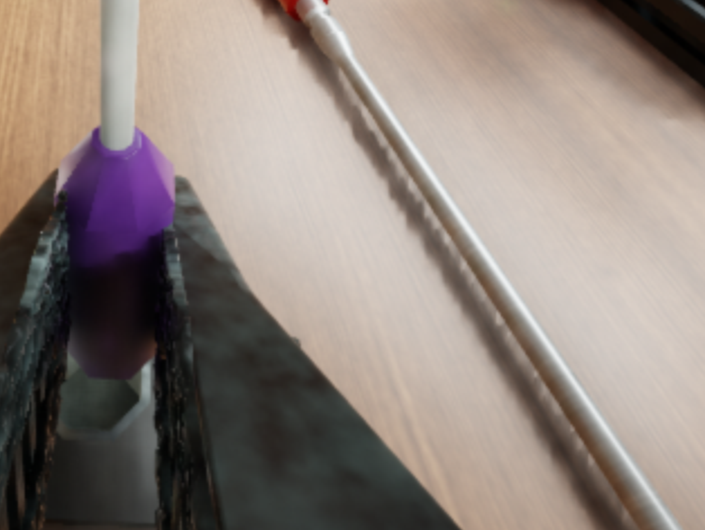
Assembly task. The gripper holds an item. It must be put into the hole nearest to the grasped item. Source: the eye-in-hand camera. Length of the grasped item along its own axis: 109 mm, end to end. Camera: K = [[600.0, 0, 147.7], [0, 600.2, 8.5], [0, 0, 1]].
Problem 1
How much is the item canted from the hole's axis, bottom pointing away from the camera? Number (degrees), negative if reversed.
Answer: -1

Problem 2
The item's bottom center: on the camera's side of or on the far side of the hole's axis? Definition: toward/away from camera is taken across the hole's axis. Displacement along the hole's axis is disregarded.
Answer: far side

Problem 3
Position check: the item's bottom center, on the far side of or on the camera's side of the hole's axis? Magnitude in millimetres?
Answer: far side, 1.8 mm

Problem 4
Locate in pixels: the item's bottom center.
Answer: (112, 335)

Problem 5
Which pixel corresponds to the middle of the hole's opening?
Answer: (93, 374)

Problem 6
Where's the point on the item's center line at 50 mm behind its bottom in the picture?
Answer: (117, 113)

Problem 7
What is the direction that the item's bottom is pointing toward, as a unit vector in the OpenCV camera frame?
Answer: [-0.04, 0.83, 0.56]

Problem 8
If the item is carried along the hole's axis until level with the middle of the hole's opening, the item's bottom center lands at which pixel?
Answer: (112, 362)

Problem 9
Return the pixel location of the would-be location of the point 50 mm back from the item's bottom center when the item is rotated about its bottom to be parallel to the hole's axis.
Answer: (118, 120)
